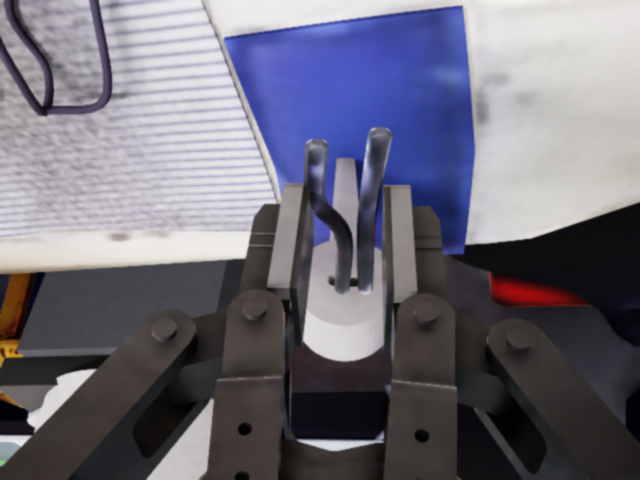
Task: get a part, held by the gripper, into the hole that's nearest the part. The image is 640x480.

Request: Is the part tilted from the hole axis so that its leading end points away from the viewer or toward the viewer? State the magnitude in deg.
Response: Away, 2 deg

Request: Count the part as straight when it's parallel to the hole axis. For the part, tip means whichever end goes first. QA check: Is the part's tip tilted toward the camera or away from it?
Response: The tip is tilted 2° away from the camera.

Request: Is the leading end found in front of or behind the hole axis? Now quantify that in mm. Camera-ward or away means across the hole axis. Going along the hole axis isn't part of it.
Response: In front, 16.2 mm

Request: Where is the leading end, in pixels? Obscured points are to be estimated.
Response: (353, 291)

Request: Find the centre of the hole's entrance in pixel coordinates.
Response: (345, 280)

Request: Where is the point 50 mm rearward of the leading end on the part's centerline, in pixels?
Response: (359, 194)

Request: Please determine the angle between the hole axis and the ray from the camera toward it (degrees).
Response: 33 deg

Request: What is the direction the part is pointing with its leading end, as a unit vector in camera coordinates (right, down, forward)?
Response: [0.01, 0.56, 0.83]

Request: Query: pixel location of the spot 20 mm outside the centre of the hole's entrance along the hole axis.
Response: (347, 247)

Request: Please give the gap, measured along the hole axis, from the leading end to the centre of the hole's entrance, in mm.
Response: 18.8 mm

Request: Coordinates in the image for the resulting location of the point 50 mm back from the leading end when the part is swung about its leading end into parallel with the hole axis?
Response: (359, 188)

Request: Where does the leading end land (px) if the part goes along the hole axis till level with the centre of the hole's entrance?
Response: (351, 320)

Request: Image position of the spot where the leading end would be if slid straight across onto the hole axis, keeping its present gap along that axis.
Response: (347, 249)

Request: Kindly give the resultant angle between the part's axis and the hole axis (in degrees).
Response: 2 deg
